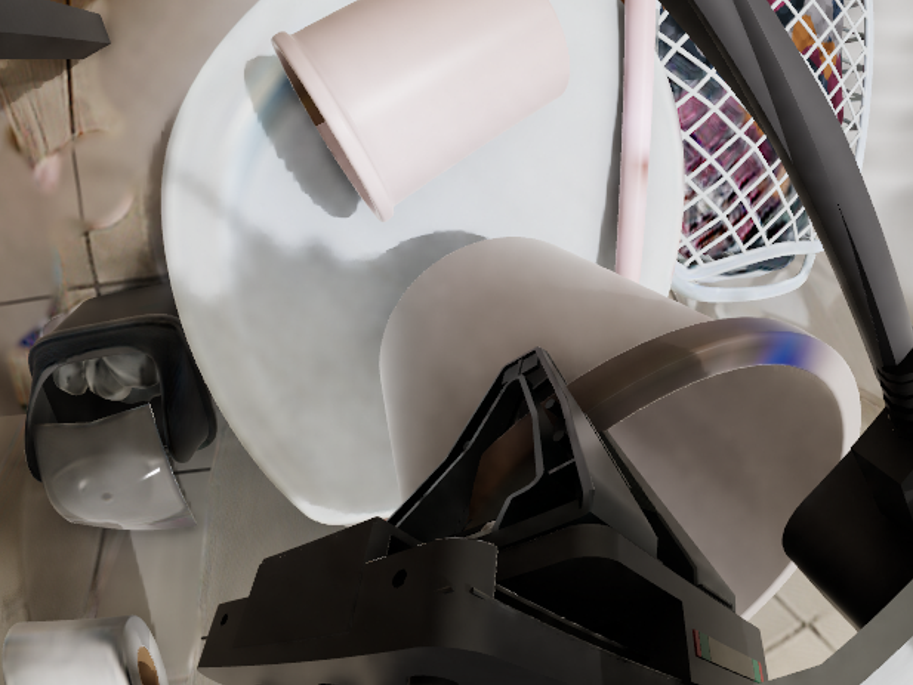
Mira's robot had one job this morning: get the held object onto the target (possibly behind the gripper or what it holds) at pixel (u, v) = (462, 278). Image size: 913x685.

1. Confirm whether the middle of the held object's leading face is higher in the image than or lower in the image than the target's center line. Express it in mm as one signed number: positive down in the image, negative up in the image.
20.1

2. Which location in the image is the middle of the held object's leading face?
(499, 352)

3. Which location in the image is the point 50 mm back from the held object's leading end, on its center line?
(534, 398)

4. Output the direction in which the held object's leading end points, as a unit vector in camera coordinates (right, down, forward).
[-0.37, -0.35, 0.86]

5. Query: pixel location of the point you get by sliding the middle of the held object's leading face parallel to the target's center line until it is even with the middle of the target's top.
(463, 307)
